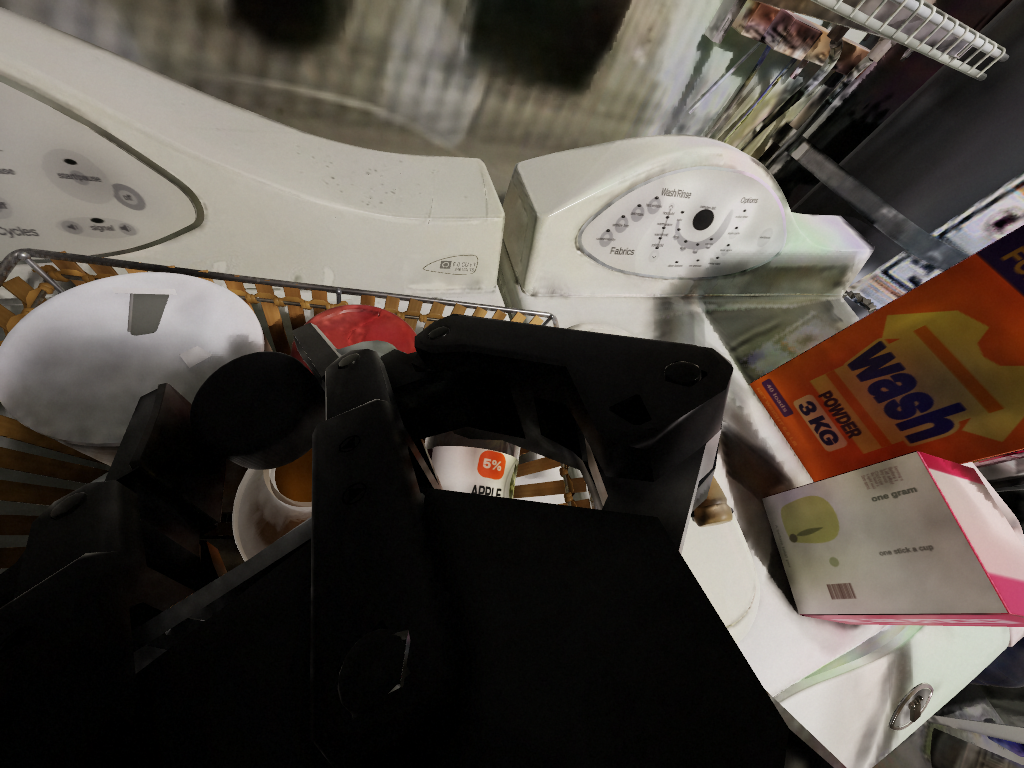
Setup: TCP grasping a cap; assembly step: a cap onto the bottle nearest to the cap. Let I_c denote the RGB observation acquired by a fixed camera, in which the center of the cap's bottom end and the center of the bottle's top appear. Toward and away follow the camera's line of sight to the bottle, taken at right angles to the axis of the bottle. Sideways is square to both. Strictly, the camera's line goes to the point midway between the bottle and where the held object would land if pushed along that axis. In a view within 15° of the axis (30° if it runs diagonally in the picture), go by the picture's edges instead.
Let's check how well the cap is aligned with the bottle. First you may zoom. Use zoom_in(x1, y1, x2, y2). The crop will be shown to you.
zoom_in(160, 320, 420, 580)
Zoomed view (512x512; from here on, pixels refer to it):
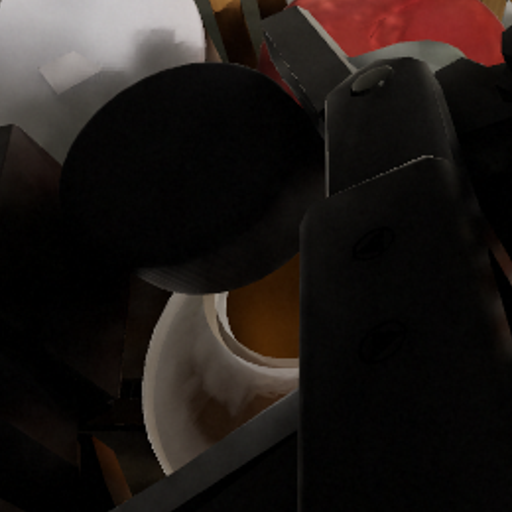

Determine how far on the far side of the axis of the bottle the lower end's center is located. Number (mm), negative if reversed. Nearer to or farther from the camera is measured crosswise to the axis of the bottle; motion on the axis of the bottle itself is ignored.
+13.7

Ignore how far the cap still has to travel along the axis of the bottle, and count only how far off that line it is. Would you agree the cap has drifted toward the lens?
No

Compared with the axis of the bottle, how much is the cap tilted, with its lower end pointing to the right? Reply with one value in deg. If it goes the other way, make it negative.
+13

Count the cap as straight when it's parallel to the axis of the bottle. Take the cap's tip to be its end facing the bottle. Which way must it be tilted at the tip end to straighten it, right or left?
left
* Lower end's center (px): (232, 193)
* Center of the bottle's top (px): (301, 278)
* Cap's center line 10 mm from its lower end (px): (194, 163)
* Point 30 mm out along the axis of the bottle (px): (265, 198)
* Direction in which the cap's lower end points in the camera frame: [-0.06, 0.48, 0.88]
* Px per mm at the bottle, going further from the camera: 6.2
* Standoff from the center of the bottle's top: 7.6 mm
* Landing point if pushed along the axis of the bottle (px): (243, 213)
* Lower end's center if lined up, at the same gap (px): (294, 261)
